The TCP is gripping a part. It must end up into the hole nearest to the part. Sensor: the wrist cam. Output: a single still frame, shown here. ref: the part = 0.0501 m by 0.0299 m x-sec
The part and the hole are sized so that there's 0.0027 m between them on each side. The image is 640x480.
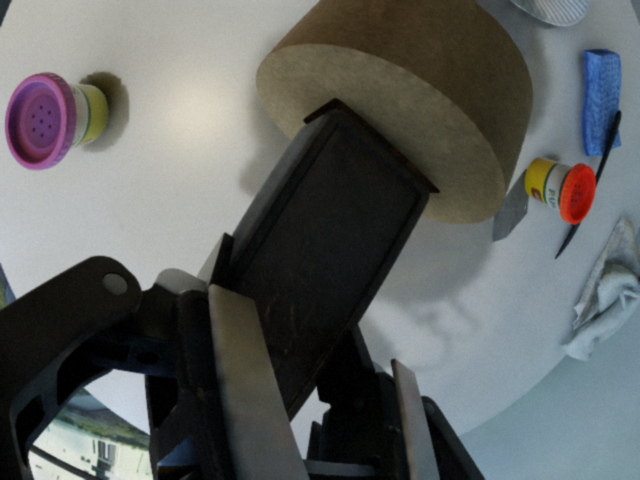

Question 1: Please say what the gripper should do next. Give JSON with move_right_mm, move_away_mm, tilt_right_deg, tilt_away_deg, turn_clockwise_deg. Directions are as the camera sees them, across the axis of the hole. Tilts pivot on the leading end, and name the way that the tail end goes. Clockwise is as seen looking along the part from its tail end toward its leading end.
{"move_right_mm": 0.3, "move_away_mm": 5.5, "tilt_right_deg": 1, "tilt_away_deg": -1, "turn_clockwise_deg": 0}
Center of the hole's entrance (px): (370, 153)
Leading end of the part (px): (369, 153)
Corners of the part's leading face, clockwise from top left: (308, 123), (339, 104), (432, 188), (388, 187)
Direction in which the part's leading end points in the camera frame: [0.52, -0.85, 0.05]
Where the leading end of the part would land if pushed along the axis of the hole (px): (372, 148)
